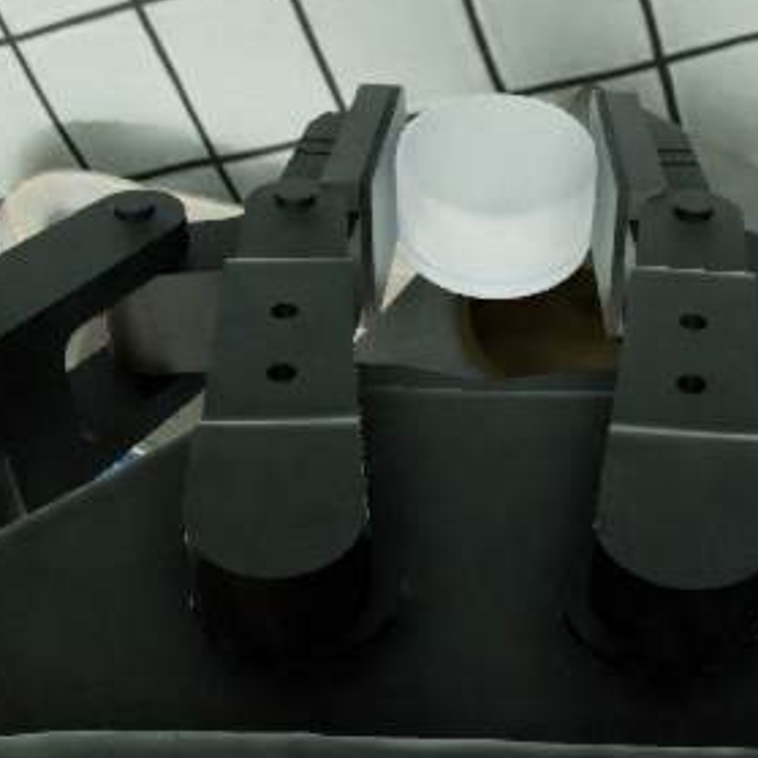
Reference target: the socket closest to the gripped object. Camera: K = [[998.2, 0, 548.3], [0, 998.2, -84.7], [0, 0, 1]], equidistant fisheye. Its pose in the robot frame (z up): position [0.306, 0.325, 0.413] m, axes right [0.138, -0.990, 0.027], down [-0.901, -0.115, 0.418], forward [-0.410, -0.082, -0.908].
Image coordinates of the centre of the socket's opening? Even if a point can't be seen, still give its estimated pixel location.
x=564, y=327
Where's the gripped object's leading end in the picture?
x=494, y=229
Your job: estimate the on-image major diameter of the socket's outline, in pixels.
196
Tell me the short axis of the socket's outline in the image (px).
135
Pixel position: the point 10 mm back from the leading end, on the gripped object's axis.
x=495, y=182
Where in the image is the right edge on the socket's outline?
x=655, y=363
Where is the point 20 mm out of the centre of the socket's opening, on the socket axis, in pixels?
x=604, y=246
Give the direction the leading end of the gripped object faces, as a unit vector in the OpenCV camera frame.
[-0.05, 0.91, 0.42]
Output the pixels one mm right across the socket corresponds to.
6.0
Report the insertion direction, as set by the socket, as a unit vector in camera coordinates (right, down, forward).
[-0.30, 0.87, 0.39]
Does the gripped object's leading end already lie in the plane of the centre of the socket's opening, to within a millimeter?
no
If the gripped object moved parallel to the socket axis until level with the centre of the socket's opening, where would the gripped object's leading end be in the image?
x=470, y=291
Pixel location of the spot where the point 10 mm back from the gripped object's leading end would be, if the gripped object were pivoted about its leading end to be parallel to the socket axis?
x=512, y=183
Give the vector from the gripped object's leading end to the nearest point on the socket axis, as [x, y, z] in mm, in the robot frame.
[-2.8, -16.2, 4.1]
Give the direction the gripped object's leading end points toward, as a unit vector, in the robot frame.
[-1.00, -0.09, -0.01]
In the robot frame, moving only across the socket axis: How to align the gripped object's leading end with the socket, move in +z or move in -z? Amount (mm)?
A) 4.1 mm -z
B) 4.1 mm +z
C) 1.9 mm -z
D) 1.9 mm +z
B
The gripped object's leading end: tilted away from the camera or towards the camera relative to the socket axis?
away
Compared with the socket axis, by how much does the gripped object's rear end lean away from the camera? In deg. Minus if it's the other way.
-4.9
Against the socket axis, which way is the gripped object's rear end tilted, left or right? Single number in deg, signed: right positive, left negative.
-14.0
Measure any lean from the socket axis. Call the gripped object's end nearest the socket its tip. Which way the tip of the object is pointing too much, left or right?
It points too much to the right.
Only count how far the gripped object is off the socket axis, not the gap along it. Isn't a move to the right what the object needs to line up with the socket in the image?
Yes
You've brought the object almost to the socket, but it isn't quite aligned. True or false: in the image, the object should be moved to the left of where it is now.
False
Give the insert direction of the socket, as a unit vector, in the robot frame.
[-0.99, 0.17, 0.00]
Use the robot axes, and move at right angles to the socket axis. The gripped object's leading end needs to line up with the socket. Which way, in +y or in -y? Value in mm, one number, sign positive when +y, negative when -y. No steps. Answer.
-16.2
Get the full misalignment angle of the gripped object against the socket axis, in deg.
14.9
